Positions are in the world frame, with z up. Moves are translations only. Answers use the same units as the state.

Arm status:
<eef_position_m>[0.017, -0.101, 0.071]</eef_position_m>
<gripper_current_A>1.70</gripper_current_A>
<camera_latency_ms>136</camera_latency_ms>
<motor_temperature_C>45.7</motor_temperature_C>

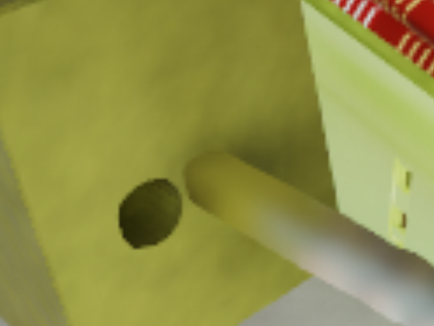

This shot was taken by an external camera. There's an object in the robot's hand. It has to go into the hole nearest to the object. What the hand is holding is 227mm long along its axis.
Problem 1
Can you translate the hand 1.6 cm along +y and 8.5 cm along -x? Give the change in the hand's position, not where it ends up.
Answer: [-0.085, 0.016, 0.000]

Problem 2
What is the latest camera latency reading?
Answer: 136 ms
